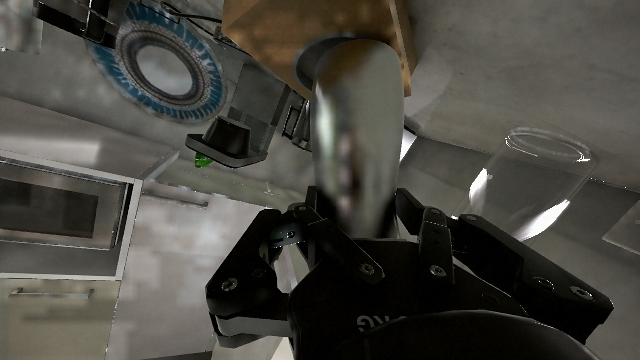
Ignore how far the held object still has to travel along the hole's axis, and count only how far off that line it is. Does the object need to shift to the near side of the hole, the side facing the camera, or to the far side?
far
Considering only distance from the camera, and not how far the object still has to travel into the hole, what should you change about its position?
Move it farther from the camera
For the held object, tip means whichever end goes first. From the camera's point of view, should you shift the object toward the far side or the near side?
The far side
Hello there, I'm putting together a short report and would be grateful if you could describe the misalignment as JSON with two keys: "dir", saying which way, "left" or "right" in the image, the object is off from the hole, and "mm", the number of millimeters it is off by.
{"dir": "right", "mm": 17.3}
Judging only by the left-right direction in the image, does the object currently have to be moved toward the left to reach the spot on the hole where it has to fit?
Yes
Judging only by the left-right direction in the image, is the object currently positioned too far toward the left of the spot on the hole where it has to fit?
No
